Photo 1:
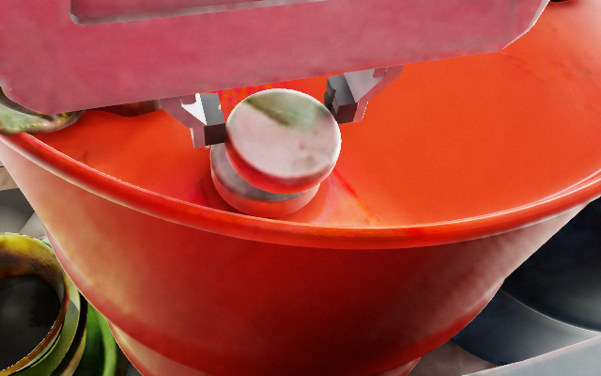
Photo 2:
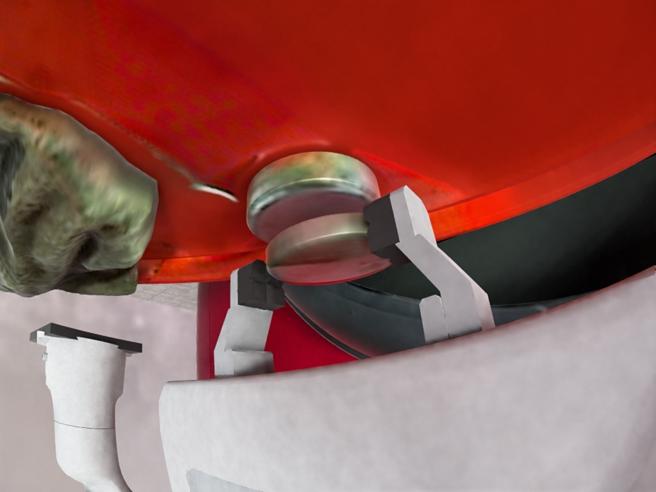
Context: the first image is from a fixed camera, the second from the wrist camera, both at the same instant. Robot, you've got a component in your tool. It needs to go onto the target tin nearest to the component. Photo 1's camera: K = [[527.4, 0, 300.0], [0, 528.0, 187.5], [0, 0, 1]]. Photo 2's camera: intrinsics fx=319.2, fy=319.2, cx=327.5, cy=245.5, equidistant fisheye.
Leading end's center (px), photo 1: (282,143)
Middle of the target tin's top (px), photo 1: (268,154)
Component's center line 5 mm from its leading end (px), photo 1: (283,138)
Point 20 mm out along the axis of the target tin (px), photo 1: (270,128)
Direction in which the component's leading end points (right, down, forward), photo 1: [-0.12, 0.46, 0.88]
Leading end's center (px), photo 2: (333,245)
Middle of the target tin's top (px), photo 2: (315,222)
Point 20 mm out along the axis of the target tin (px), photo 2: (319,267)
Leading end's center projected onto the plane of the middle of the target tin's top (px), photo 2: (330,220)
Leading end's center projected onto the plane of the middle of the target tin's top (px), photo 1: (280,157)

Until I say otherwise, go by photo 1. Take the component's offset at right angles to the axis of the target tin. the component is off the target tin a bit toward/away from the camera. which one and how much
toward, 1.6 mm

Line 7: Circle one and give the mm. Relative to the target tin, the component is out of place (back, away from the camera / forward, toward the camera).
Forward, toward the camera, 1.6 mm

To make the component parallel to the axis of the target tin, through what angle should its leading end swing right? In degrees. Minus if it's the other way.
2

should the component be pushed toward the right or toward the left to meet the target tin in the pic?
toward the left

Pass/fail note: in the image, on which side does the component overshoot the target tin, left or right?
Right

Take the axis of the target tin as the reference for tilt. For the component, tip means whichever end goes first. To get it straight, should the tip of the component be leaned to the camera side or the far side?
Lean it 4° to the camera side.

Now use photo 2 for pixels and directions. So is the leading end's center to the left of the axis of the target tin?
No

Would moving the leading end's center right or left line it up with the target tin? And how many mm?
6.4 mm left
